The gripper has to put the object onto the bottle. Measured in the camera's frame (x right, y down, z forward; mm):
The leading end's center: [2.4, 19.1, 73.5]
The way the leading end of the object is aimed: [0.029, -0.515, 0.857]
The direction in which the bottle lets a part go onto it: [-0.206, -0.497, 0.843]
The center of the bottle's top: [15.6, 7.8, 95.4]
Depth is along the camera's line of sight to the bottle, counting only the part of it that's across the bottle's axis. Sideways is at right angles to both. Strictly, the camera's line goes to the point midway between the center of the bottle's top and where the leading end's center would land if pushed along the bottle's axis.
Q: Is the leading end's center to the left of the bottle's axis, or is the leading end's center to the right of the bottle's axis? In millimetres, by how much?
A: Left, 16.1 mm
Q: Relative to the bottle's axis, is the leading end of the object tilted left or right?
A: Right
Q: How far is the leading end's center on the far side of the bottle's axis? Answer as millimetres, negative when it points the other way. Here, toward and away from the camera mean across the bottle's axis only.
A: -8.2
